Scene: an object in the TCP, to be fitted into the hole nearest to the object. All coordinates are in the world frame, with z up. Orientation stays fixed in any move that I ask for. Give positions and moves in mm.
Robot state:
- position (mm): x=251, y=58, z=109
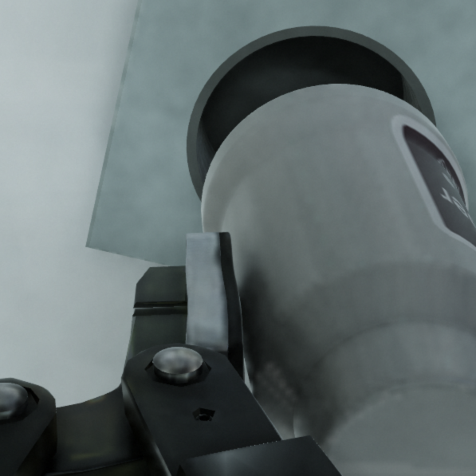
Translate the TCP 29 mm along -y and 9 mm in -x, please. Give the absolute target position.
x=242, y=29, z=109
